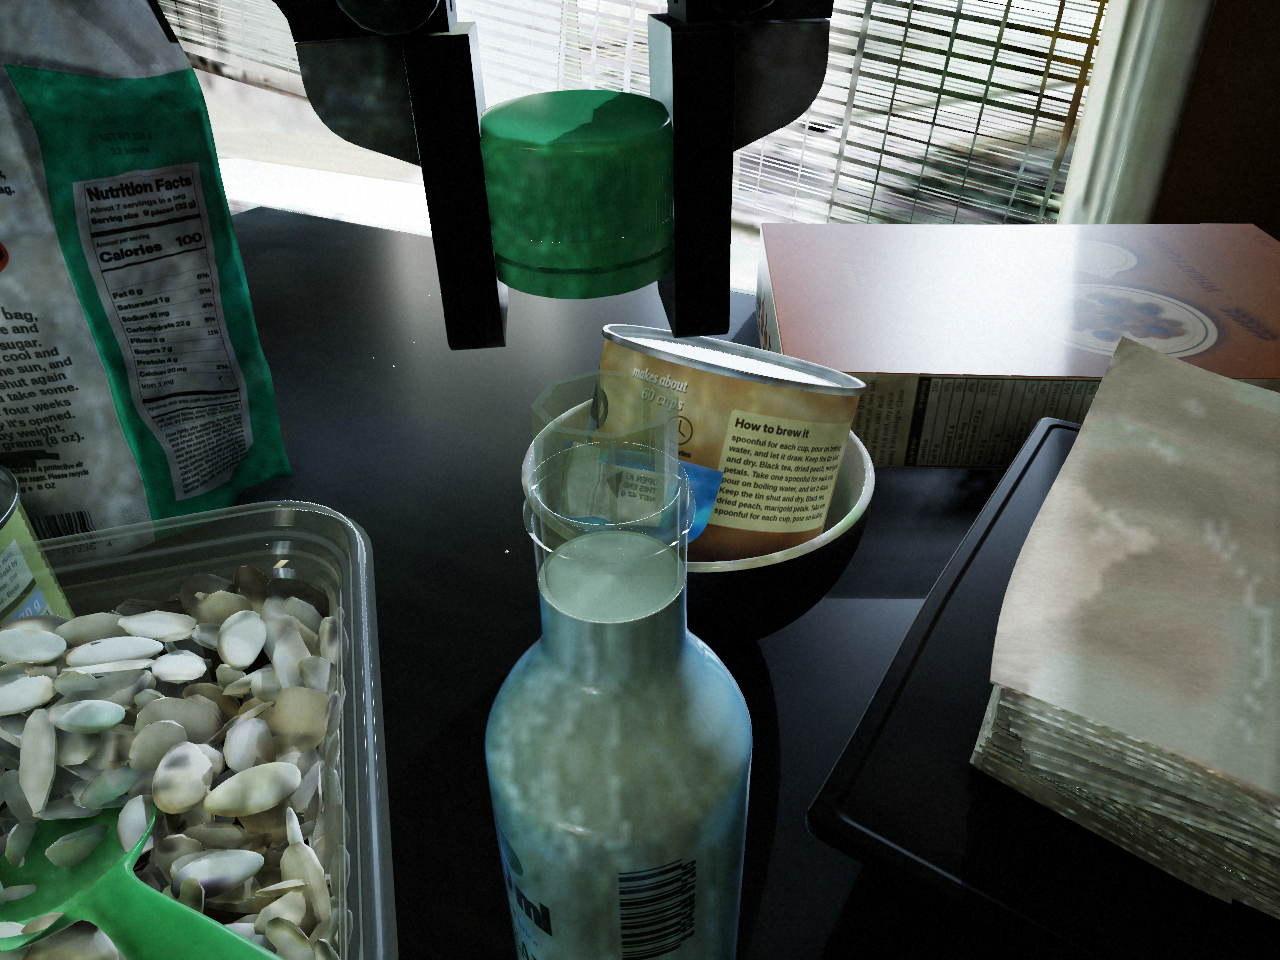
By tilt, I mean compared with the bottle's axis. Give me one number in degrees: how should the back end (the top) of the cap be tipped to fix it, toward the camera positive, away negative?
-4.8°
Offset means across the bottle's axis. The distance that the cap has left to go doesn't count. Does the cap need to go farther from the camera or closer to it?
Closer to the camera, by 5 mm.
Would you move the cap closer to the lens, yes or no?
Yes
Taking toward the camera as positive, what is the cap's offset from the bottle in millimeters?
-5 mm
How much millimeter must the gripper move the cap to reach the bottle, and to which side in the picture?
2 mm to the right
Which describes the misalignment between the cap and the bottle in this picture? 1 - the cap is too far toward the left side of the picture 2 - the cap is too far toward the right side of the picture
1
